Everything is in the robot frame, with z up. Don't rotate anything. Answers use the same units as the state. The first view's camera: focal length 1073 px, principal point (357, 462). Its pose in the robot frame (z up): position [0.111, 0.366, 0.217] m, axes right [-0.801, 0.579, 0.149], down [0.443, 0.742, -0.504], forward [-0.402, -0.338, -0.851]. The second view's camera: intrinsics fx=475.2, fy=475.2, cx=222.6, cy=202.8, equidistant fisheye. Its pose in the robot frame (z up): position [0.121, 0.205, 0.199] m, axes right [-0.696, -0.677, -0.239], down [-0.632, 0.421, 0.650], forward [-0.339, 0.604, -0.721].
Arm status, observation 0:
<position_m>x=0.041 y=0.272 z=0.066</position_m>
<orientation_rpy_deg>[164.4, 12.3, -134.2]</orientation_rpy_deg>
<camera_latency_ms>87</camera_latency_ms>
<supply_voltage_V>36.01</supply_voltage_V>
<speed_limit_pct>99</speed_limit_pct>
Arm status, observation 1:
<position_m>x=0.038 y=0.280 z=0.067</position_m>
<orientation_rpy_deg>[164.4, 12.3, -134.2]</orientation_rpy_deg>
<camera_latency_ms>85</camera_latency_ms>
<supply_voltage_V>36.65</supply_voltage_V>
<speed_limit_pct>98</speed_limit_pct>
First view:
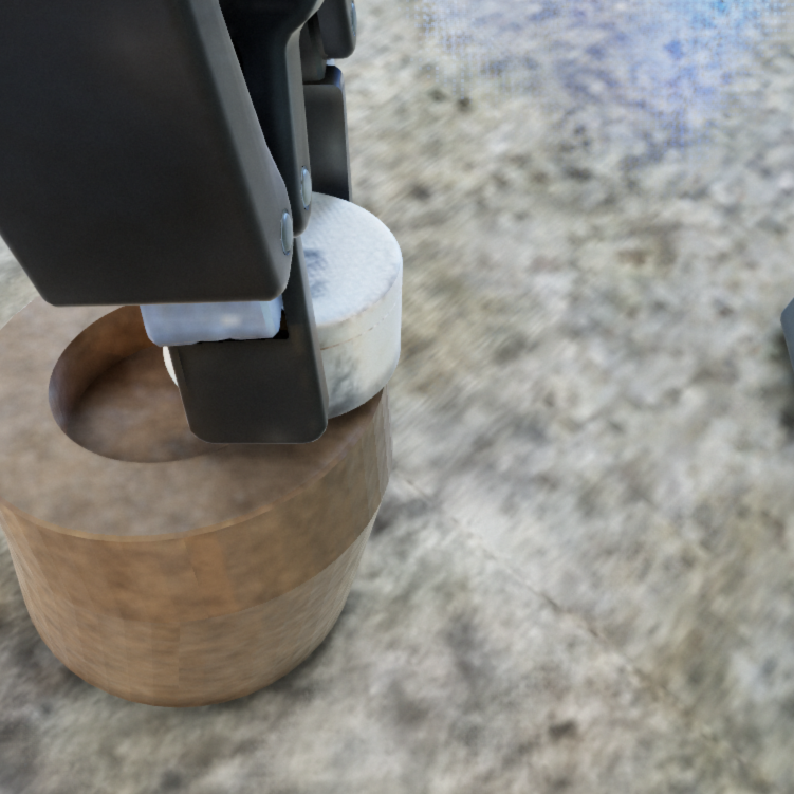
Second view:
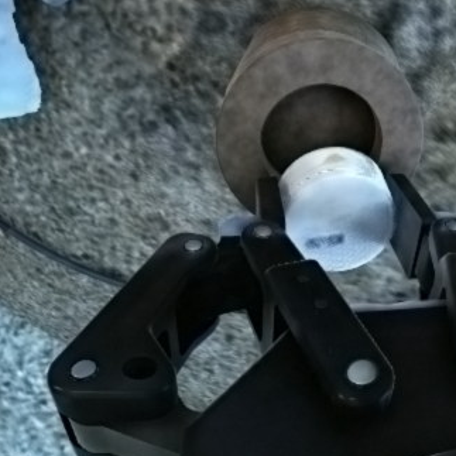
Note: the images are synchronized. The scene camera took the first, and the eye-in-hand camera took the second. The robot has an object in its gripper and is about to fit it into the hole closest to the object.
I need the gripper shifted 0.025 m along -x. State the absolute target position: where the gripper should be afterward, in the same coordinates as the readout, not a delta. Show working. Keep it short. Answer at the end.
Now at x=0.038 y=0.280 z=0.067
Move by x=-0.025 y=0.000 z=0.000
x: 0.038 - 0.025 = 0.013
y: 0.280 + 0.000 = 0.280
z: 0.067 + 0.000 = 0.067
Final answer: x=0.013 y=0.280 z=0.067

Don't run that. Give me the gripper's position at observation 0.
x=0.041 y=0.272 z=0.066
